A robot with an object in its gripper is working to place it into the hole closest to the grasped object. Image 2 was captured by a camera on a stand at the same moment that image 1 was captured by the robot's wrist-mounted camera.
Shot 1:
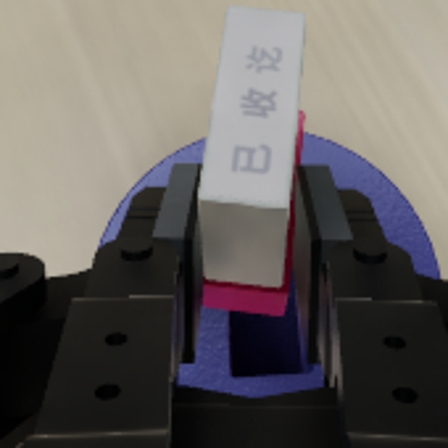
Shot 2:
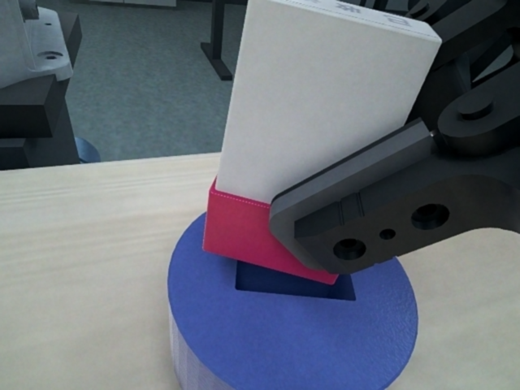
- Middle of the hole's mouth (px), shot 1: [265, 286]
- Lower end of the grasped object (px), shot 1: [252, 224]
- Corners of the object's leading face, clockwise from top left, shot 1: [224, 141], [299, 149], [283, 317], [201, 307]
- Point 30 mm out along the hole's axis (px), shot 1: [268, 248]
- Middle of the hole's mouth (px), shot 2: [294, 271]
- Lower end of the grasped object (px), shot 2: [272, 245]
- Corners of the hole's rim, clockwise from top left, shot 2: [238, 244], [346, 255], [356, 301], [234, 289]
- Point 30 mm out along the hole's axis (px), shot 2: [317, 206]
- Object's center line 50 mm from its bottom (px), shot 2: [320, 87]
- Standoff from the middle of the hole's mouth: 14.7 mm
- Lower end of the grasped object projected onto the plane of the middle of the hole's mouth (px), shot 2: [264, 274]
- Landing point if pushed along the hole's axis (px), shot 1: [252, 244]
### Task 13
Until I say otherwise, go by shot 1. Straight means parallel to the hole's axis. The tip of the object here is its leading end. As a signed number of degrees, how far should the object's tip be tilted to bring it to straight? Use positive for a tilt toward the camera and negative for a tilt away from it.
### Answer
+2°
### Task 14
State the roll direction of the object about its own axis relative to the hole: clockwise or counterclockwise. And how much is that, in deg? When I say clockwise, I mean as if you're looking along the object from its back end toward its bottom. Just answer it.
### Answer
Clockwise, 10°
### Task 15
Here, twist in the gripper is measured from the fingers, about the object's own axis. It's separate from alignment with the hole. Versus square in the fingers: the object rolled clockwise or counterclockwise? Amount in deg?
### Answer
Clockwise, 6°
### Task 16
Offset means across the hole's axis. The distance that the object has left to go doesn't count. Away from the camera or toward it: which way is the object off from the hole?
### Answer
away
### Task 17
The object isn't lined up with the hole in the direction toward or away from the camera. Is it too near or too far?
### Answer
Too far
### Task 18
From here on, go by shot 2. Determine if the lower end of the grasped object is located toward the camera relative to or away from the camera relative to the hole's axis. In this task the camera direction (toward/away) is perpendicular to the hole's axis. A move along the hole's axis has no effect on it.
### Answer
Toward
